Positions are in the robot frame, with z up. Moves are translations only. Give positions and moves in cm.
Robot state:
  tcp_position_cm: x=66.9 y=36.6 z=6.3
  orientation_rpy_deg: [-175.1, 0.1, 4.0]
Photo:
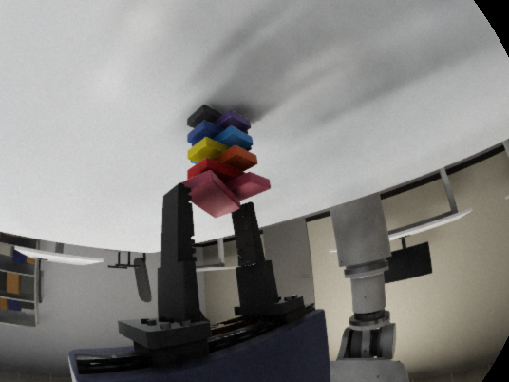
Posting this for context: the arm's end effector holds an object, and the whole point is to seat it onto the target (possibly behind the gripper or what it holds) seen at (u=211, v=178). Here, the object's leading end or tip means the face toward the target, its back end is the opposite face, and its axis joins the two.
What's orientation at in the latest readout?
[-175.1, 0.1, 4.0]
